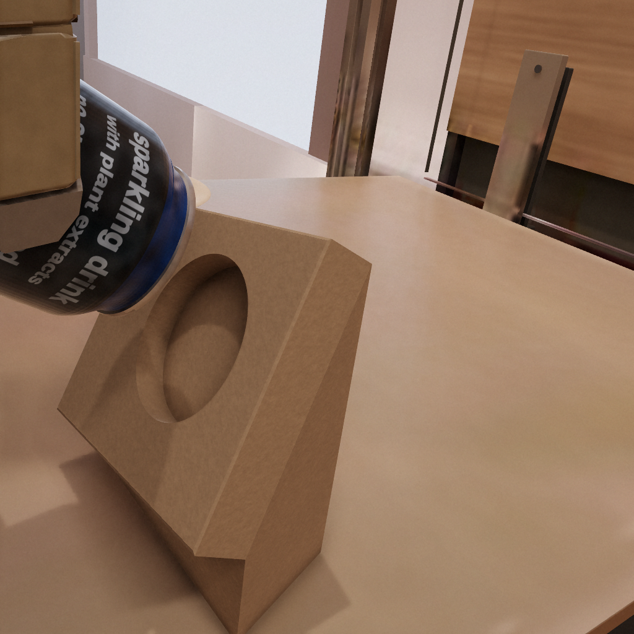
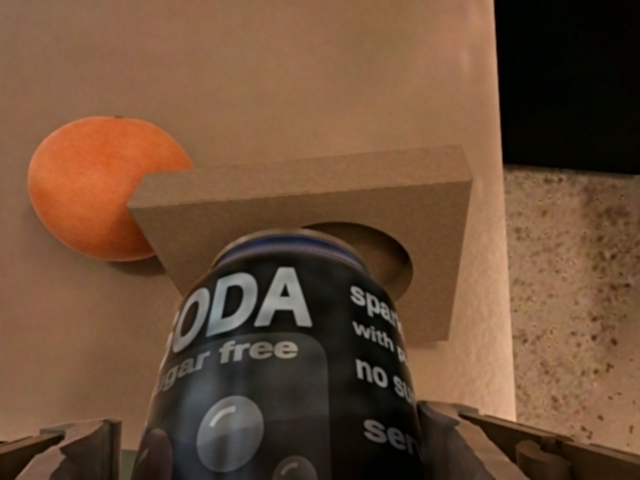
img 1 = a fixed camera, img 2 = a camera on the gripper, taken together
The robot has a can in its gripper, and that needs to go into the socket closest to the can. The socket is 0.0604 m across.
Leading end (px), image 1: (140, 240)
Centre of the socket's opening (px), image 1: (187, 335)
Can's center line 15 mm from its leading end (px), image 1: (102, 220)
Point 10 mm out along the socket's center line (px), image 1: (163, 326)
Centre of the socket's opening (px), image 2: (337, 276)
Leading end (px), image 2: (291, 288)
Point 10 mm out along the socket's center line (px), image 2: (337, 295)
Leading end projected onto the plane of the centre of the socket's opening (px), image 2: (297, 238)
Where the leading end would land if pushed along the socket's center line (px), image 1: (196, 267)
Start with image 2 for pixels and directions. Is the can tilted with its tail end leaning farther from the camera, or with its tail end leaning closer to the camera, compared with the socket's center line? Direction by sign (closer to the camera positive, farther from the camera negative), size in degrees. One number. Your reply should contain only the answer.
3
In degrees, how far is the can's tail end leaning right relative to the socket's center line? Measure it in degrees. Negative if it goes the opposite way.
3
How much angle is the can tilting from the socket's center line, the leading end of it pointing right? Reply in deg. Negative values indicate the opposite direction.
-3
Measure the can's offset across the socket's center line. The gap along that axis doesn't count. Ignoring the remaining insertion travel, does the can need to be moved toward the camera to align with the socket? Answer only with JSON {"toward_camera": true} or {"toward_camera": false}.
{"toward_camera": false}
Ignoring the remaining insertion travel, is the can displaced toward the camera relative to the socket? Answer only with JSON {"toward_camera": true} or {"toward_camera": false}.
{"toward_camera": true}
